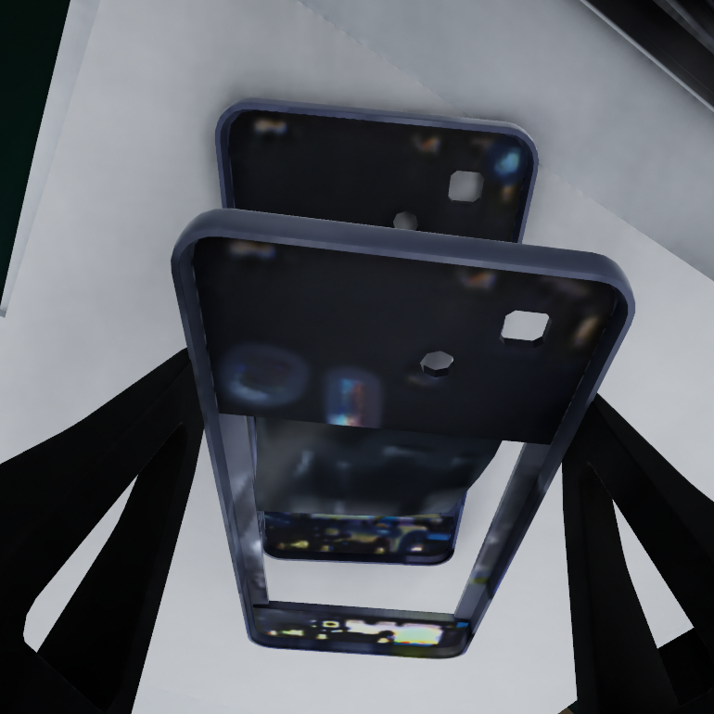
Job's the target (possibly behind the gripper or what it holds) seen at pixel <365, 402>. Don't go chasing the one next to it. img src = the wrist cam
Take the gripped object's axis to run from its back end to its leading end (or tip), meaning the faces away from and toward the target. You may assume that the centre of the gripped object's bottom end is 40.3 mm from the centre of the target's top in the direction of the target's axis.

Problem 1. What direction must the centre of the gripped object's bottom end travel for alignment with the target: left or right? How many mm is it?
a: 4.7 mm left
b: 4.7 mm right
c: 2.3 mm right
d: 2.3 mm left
a
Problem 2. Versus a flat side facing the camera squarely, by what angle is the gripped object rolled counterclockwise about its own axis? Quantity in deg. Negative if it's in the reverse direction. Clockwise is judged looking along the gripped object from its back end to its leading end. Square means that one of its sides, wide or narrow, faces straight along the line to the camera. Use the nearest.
-2
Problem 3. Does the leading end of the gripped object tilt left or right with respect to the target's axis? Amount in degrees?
Right, 1 deg
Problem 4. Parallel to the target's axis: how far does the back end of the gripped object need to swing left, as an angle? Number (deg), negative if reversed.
-1
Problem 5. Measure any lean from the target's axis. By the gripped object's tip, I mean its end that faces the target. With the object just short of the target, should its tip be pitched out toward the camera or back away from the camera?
Back away from the camera
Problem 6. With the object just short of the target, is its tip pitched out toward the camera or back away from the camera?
Out toward the camera
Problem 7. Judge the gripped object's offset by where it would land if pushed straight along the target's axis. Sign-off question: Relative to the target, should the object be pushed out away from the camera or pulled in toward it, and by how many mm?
In toward the camera, 5.3 mm
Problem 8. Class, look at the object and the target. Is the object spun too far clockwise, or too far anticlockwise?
clockwise
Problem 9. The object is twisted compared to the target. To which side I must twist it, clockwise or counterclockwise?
Counterclockwise
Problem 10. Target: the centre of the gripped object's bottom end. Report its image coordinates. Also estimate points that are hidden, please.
(376, 510)
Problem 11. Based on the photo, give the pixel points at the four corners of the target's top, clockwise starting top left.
(207, 96), (548, 129), (452, 568), (259, 560)
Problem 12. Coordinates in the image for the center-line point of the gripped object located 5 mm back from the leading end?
(374, 526)
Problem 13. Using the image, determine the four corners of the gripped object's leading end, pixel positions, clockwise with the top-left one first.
(173, 198), (643, 255), (461, 641), (253, 627)
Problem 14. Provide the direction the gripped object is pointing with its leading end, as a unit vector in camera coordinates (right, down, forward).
[0.02, -0.72, 0.69]
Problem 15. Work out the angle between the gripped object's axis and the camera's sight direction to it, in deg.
56 deg
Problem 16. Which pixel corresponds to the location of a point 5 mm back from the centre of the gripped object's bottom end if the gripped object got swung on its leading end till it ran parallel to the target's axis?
(375, 525)
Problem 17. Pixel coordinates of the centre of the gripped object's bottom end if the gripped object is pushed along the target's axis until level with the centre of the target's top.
(379, 416)
